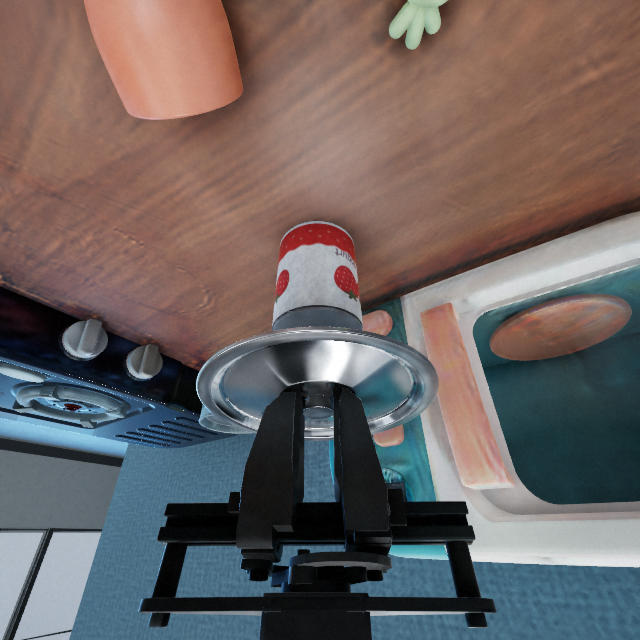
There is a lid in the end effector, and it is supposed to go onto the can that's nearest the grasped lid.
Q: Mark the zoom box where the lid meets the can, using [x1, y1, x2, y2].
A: [190, 220, 470, 500]
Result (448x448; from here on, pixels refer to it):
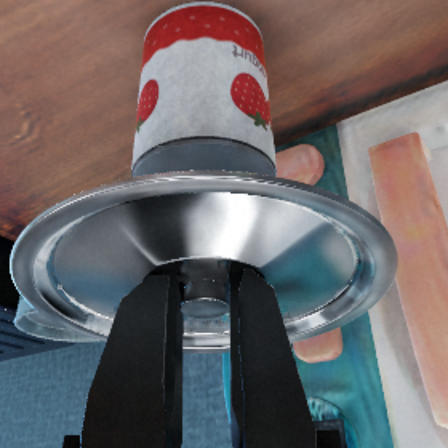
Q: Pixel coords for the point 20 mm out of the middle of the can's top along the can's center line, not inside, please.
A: (204, 245)
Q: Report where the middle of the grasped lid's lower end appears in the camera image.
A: (204, 275)
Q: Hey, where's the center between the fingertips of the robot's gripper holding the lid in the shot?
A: (205, 296)
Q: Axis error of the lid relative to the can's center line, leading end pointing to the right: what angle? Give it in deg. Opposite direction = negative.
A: -0.1
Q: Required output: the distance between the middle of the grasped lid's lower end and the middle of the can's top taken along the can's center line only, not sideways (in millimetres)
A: 30.5 mm
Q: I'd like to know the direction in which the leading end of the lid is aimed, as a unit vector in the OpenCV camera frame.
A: [-0.01, -0.77, 0.63]
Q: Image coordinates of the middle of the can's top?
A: (204, 185)
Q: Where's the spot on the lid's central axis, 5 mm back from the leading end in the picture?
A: (205, 293)
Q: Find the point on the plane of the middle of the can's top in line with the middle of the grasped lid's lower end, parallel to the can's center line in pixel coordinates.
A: (204, 179)
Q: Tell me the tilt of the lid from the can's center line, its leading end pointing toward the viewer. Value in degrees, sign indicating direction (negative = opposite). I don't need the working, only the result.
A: -5.8
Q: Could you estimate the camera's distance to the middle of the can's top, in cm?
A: 16.1 cm
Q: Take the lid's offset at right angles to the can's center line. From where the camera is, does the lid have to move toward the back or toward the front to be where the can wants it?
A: back
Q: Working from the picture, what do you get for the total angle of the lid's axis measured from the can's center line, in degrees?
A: 5.8°
